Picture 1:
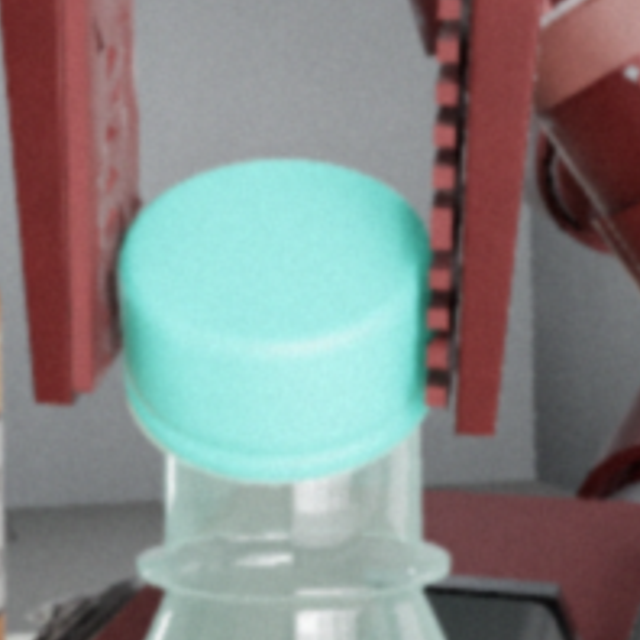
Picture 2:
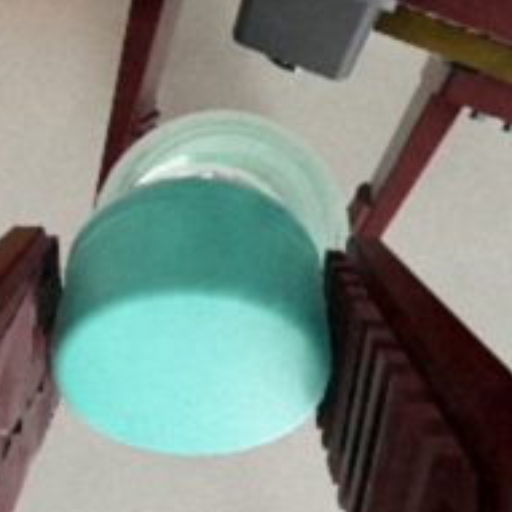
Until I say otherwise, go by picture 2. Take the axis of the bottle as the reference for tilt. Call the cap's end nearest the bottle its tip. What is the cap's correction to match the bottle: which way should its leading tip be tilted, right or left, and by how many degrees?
Right, 2 degrees

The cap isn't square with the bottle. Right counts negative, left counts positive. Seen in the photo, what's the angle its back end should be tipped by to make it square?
2°

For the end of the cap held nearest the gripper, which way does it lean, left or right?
right

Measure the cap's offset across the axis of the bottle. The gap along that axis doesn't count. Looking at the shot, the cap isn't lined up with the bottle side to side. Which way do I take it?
Right

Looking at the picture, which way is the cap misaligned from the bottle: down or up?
Down

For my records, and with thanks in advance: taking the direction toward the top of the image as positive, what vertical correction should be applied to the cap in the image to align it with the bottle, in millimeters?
+2.3 mm

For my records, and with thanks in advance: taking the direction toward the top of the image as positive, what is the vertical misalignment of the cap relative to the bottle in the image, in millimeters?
-2.3 mm

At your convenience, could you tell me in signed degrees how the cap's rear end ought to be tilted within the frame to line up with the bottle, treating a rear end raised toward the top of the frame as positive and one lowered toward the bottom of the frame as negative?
+37°
